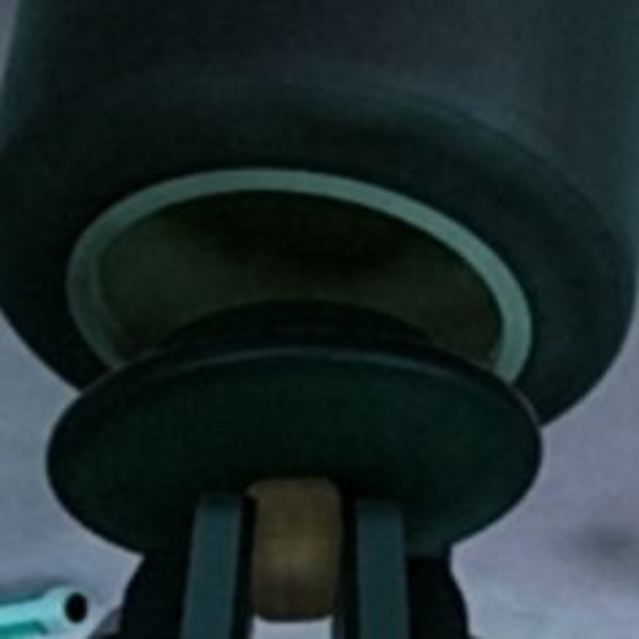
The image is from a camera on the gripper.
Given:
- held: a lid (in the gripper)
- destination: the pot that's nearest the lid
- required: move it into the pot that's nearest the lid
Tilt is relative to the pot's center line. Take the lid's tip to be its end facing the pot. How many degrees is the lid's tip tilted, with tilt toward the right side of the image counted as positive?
-9°
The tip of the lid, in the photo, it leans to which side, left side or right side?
left
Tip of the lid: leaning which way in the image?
Left
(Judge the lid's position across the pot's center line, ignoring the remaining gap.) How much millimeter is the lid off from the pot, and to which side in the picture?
1.1 mm to the right
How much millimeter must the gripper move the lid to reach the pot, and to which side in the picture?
1.1 mm to the left
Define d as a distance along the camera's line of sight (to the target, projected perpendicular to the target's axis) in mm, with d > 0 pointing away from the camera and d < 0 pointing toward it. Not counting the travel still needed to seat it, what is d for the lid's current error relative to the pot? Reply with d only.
6.0
